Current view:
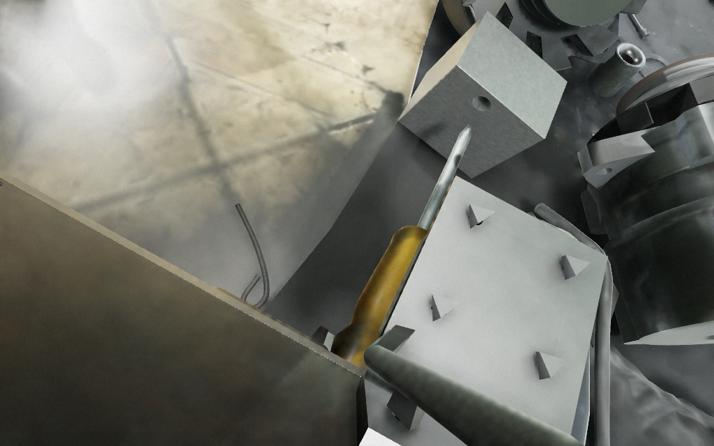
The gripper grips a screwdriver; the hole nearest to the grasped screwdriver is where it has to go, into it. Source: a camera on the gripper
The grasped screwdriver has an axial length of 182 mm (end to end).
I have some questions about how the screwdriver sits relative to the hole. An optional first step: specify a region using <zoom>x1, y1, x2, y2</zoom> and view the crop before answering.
<zoom>430, 90, 530, 190</zoom>
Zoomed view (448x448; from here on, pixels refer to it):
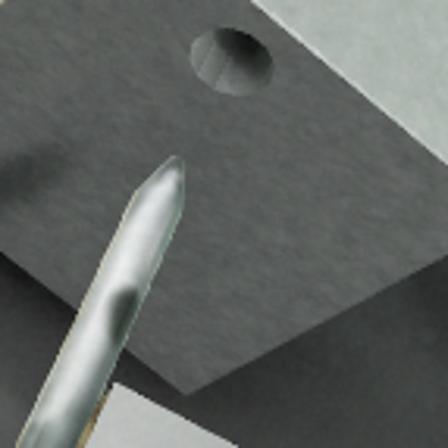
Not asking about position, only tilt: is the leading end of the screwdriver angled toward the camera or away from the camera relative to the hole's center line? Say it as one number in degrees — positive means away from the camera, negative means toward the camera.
+9
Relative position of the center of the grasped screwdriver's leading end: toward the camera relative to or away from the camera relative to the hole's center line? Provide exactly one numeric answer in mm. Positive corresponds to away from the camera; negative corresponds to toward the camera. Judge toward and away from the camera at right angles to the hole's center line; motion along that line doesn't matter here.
-2.2
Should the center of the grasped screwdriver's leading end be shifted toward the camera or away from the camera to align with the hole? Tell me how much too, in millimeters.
2.2 mm away
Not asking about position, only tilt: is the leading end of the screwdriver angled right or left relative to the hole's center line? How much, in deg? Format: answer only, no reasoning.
1 degree left
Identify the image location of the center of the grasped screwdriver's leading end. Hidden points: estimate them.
(176, 162)
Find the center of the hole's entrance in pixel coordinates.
(231, 62)
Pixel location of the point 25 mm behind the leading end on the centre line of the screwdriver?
(120, 287)
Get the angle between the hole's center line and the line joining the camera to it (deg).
45
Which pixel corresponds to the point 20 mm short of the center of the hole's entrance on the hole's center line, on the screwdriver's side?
(178, 167)
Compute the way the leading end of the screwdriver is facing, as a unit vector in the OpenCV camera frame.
[0.41, -0.72, 0.56]
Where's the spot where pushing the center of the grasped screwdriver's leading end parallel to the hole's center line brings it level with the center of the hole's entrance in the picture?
(233, 49)
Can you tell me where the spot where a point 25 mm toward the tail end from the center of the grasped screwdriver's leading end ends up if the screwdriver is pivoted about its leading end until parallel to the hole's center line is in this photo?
(104, 305)
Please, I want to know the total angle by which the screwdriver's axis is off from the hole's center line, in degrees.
9
